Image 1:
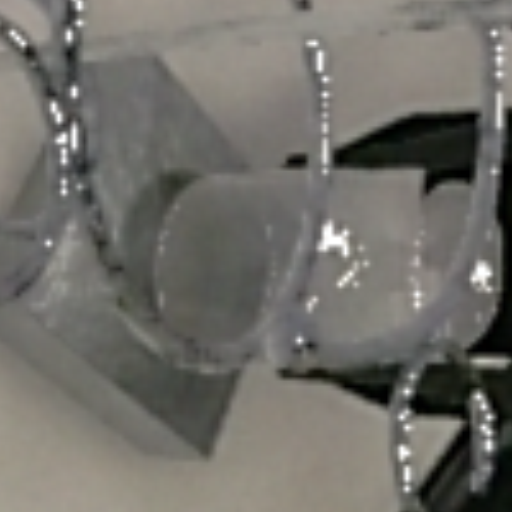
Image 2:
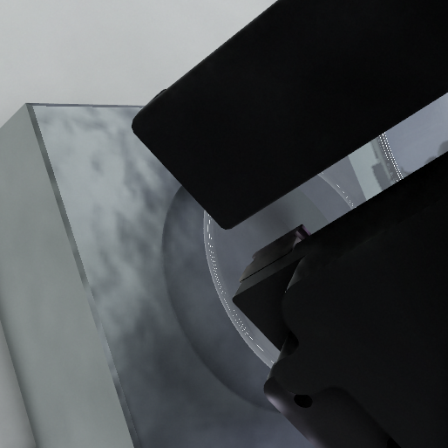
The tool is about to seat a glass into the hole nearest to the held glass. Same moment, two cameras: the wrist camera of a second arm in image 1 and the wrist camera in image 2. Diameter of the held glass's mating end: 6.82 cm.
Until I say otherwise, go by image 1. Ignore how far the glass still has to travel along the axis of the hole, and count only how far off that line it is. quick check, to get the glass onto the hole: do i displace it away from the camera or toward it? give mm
toward the camera, 3.7 mm
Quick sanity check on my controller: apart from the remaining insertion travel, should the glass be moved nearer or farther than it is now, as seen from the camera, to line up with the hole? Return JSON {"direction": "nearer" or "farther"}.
{"direction": "nearer"}
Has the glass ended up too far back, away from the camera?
Yes
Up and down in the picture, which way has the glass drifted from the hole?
Down
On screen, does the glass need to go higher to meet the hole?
Yes
